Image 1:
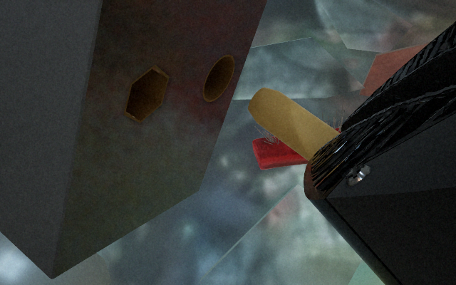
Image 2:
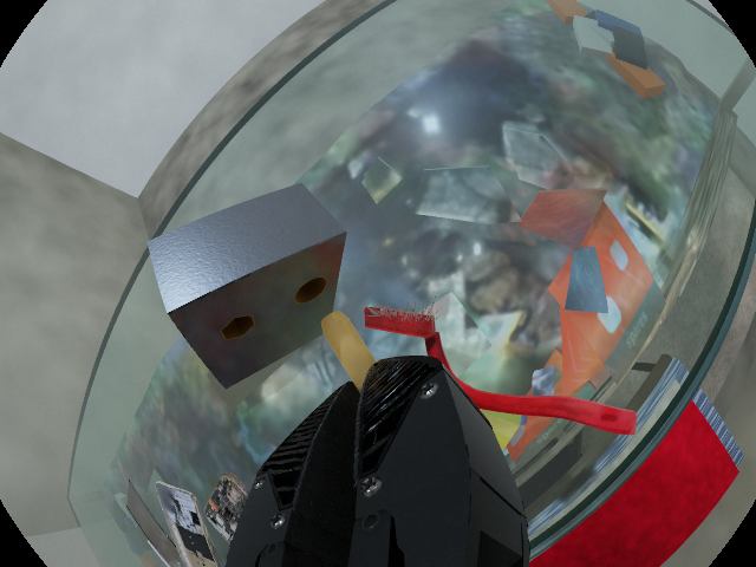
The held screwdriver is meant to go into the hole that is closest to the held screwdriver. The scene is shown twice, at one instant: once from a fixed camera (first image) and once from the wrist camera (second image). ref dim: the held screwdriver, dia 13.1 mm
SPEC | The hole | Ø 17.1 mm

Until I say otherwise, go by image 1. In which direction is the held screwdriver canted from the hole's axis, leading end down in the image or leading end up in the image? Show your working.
Leading end at [257, 99]
20 mm back along its center line: [304, 132]
If it were straight, that would be at [308, 127]
The difference has a component of 6.8 px down in the image
At about 3.11 px/mm, that's 6.8 / 3.11 = 2.2 mm
Its rear end leans asin(2.2 / 20) = 6° that way, so its leading end points up in the image
So: up
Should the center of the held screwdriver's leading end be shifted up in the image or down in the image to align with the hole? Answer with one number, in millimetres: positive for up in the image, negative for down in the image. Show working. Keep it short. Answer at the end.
Leading end at [257, 99], hole at [219, 78]
Gap along the axis ≈ 16.7 mm
Pushed straight in, it lands at [218, 78]
Its miss has a component of 0.1 px up in the image
Scale that way ≈ 2.82 px/mm
Offset = 0.1 / 2.82 = 0.0 mm
So: 0.0
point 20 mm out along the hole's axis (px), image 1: [265, 104]
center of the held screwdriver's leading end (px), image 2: [330, 317]
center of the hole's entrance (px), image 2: [311, 290]
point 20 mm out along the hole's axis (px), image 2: [335, 322]
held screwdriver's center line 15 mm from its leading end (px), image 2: [347, 345]
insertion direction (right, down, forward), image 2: [-0.62, -0.70, 0.35]
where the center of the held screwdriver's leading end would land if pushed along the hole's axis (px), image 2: [310, 290]
